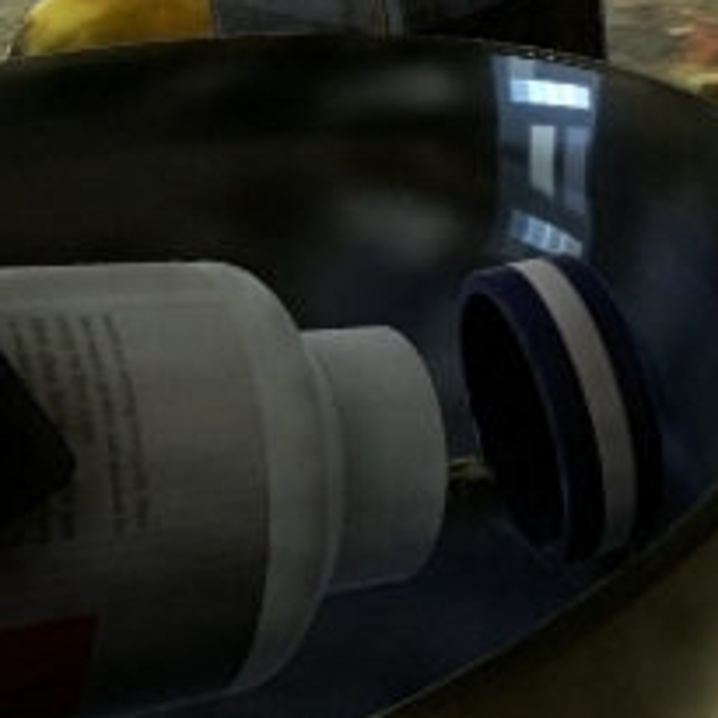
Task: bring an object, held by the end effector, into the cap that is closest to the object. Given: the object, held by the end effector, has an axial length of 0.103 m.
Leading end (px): (385, 452)
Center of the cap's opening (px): (509, 422)
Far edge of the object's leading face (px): (331, 463)
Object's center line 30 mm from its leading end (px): (142, 482)
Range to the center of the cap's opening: 20.8 cm
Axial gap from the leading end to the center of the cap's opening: 15.9 mm
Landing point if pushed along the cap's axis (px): (504, 415)
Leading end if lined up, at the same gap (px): (389, 459)

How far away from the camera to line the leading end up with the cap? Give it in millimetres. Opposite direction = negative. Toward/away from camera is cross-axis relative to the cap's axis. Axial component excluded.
-1.5

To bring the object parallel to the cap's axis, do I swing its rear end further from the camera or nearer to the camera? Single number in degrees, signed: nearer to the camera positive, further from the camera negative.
-16

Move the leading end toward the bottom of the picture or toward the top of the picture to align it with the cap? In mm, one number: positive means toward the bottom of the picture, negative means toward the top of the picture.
1.0

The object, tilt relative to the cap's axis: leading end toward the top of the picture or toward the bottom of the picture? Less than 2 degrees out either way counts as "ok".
Down
